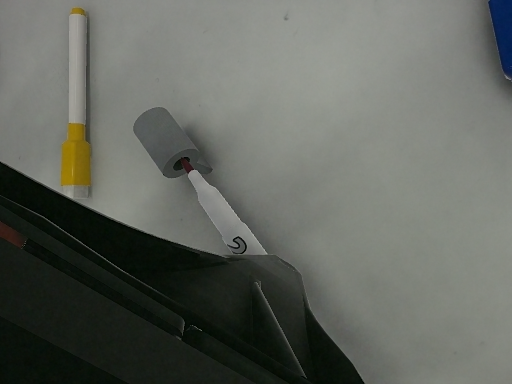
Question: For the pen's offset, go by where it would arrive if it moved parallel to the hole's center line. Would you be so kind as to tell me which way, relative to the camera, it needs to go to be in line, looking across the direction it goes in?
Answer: Away from the camera

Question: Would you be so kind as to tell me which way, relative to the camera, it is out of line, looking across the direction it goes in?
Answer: Toward the camera

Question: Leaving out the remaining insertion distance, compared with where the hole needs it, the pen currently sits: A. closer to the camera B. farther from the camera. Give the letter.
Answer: A
